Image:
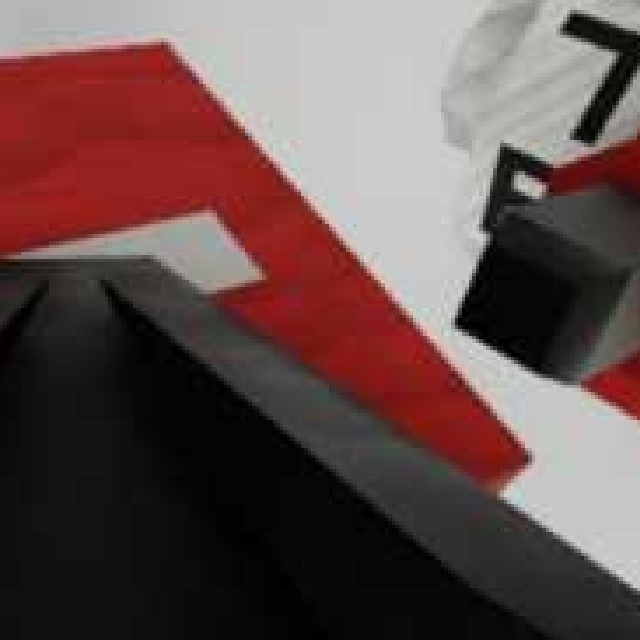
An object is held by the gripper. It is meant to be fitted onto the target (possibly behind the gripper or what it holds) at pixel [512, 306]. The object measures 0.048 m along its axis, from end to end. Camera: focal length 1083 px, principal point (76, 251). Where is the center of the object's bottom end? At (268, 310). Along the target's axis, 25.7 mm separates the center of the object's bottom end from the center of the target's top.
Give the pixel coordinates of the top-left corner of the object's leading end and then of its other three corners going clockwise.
(167, 39), (538, 457), (379, 605), (89, 212)

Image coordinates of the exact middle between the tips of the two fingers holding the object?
(18, 390)

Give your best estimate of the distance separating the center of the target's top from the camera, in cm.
10.0 cm

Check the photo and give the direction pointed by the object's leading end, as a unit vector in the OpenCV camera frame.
[0.81, -0.19, 0.56]

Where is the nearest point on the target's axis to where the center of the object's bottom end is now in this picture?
(341, 375)

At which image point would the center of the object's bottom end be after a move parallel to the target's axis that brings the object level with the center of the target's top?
(446, 255)

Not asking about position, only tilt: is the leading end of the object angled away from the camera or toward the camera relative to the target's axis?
Toward

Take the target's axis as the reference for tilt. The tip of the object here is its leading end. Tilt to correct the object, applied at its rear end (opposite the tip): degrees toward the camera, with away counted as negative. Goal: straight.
7°

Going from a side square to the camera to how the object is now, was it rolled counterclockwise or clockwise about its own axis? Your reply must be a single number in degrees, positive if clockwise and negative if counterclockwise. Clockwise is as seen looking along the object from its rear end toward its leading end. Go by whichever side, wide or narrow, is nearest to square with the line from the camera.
-29

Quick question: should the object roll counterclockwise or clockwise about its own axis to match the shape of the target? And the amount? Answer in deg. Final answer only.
Counterclockwise, 13 degrees

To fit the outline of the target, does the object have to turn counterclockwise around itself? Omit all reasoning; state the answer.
Yes

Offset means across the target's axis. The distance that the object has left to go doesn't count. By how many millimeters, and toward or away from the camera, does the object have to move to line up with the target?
4.0 mm toward the camera.

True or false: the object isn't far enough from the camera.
False

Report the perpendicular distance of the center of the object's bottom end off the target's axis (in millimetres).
7.3 mm
